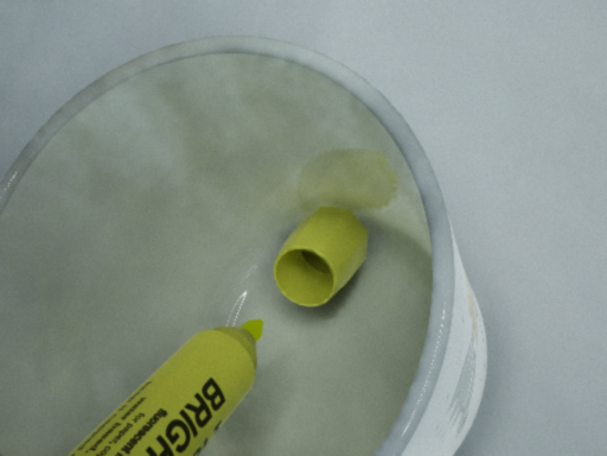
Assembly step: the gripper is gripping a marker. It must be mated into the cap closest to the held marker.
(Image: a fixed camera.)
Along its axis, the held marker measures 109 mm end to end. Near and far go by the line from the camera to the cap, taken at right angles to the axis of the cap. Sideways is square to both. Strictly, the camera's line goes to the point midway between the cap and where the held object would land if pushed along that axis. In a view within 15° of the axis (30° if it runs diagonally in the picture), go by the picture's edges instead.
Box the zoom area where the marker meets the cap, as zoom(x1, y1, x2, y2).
zoom(200, 200, 390, 390)
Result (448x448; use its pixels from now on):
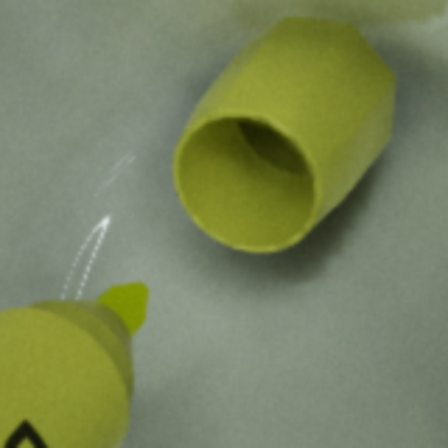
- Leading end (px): (133, 294)
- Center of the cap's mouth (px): (245, 182)
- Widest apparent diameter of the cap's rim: 146 px
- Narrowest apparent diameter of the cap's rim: 120 px
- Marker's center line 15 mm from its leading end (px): (54, 380)
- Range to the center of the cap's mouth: 19.5 cm
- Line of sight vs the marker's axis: 41°
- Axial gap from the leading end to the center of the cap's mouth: 21.2 mm
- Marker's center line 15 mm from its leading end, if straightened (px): (64, 380)
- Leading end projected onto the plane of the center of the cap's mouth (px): (215, 192)

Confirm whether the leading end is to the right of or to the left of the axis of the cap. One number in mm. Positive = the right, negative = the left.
-1.8

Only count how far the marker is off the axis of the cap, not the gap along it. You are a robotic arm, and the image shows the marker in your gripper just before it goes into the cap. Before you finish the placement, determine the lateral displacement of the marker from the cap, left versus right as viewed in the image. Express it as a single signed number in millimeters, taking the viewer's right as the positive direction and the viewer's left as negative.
-1.8 mm

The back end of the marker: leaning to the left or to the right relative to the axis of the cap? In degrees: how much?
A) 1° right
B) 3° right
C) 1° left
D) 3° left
D

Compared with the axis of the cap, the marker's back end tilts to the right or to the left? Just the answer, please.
Left

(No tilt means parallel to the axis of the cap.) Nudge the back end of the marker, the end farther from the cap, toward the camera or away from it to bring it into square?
Toward the camera

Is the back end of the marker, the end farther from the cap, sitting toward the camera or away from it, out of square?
Away from it

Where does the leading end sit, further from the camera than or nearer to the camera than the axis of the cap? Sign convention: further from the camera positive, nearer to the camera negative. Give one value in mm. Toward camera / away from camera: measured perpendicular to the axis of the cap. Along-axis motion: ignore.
3.3

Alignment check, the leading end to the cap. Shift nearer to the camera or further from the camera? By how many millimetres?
Nearer, 3.3 mm
